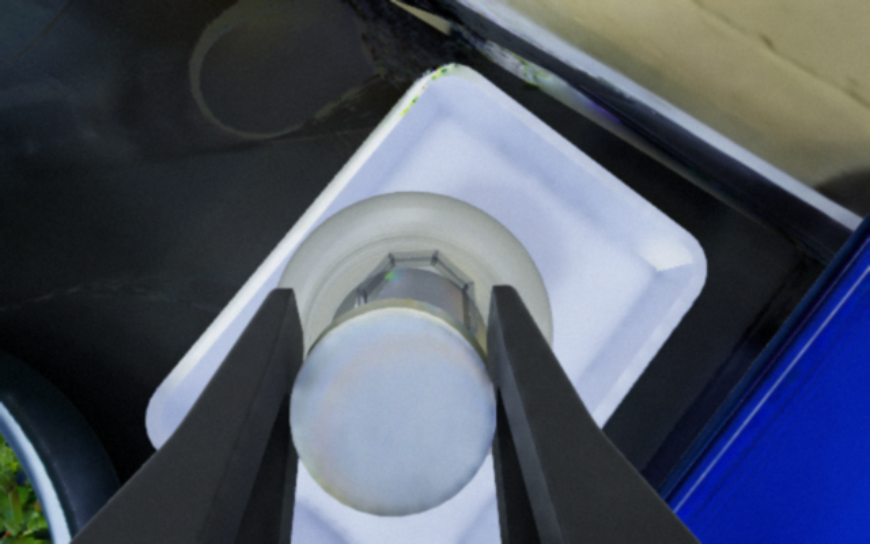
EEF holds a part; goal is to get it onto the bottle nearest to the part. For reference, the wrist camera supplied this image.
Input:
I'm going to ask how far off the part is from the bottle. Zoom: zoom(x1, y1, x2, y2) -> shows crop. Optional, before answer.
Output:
zoom(270, 110, 700, 540)
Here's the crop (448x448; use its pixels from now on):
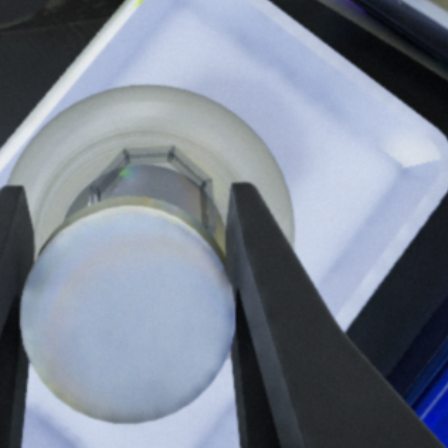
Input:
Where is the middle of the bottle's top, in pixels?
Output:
(152, 207)
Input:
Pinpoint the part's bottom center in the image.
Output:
(131, 298)
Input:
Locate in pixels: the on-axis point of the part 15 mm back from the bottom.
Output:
(128, 314)
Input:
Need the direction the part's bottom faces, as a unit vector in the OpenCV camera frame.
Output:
[-0.02, 0.03, 1.00]
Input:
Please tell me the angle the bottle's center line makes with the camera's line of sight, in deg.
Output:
5°
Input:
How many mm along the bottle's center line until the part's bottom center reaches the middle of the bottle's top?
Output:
Can't tell exactly when looking along the axis: probably 19 to 34 mm. A side view would settle it.
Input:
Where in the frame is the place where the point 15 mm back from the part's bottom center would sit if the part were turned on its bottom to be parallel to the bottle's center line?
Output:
(130, 302)
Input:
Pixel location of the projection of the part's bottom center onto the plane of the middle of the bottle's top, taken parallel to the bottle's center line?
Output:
(132, 293)
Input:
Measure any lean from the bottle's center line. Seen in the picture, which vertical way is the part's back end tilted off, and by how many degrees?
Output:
Down, 6°
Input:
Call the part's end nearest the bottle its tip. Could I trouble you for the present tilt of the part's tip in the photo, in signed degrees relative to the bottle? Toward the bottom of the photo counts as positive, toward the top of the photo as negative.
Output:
-6°
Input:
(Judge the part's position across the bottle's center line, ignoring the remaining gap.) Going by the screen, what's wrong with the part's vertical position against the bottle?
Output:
It's low
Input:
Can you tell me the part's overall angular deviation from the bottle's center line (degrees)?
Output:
6°
